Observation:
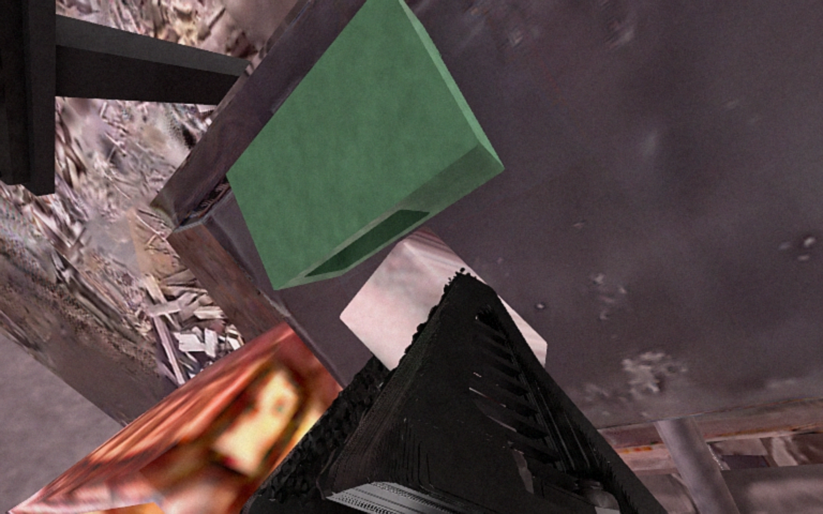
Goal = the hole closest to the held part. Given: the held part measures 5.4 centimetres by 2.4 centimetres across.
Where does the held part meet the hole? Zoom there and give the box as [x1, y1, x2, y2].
[240, 150, 490, 400]
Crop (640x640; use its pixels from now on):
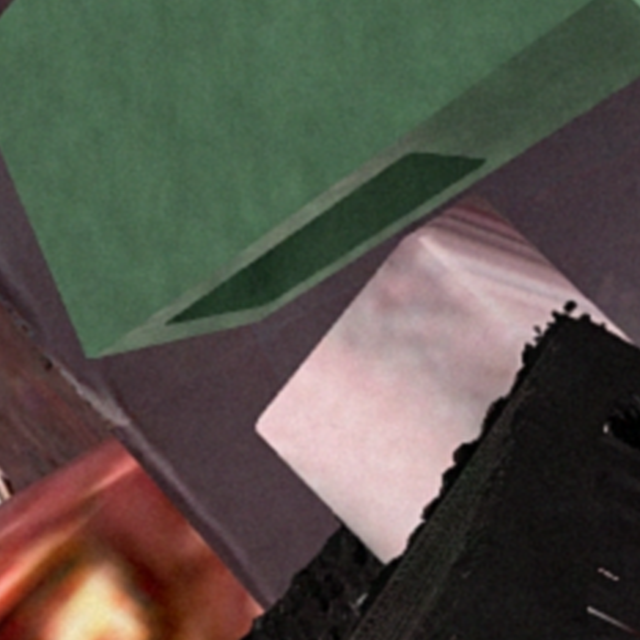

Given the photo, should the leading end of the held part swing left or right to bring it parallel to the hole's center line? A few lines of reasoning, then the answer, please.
Leading end at (357, 313)
20 mm back along its center line: (441, 398)
If it were straight, that would be at (409, 421)
The difference has a component of 39.0 px right
At about 6.05 px/mm, that's 39.0 / 6.05 = 6.4 mm
Its back end leans asin(6.4 / 20) = 19° that way, so its leading end points left
Answer: Right

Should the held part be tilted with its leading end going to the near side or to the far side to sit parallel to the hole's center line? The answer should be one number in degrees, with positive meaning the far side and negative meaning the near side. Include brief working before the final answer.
If it were straight, the held part would be seen about 82° from end-on
It's seen about 83° from end-on
Its back end leans 83 - 82 = 1° to the far side, so its leading end points to the near side
Answer: 1

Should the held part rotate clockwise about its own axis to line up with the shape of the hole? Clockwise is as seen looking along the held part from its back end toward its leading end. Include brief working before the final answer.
Across its leading end, its midline runs from (290, 394) to (443, 208)
Matched to the hole, that would run from (274, 407) to (457, 201)
So it's rolled about 11° counterclockwise
Answer: Yes

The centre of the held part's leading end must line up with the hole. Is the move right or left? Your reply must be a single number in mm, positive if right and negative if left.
0.1

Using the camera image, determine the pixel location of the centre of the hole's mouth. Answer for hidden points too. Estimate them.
(324, 243)

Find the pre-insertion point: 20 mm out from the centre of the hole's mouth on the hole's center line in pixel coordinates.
(374, 347)

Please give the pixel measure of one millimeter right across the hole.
5.8

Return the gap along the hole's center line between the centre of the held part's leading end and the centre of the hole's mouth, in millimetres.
13.6 mm

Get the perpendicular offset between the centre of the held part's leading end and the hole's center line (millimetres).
0.7 mm
